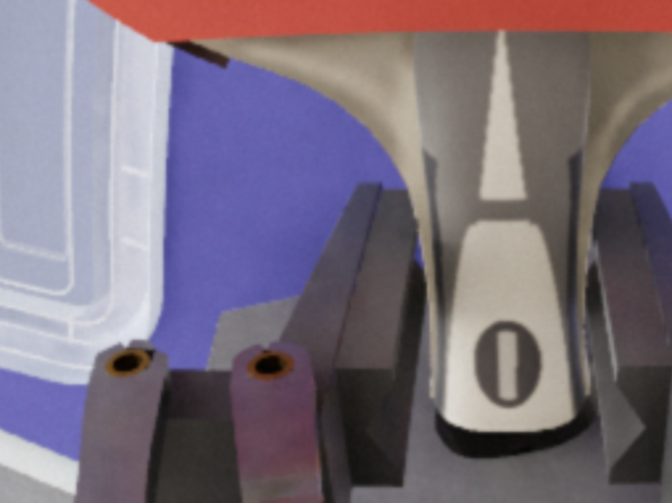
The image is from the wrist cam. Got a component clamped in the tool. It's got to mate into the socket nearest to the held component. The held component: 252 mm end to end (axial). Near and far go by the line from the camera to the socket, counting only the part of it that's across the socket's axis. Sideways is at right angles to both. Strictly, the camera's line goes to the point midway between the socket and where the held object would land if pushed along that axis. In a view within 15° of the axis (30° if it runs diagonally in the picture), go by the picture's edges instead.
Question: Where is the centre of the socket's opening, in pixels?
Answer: (518, 403)
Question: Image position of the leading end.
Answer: (509, 386)
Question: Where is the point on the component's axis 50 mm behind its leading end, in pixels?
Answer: (505, 237)
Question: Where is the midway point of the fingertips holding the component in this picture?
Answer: (505, 241)
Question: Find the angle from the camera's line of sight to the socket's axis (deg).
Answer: 40.6 deg
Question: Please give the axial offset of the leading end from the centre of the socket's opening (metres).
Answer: 0.006 m
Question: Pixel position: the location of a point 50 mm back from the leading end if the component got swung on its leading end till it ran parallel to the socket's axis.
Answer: (434, 219)
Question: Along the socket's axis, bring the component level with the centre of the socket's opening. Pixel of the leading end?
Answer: (517, 403)
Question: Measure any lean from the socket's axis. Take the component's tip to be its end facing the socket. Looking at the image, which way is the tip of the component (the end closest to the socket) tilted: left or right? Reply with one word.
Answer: left
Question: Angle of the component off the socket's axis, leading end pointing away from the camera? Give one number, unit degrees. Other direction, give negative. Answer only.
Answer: 12.1
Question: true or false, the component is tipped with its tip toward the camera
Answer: false
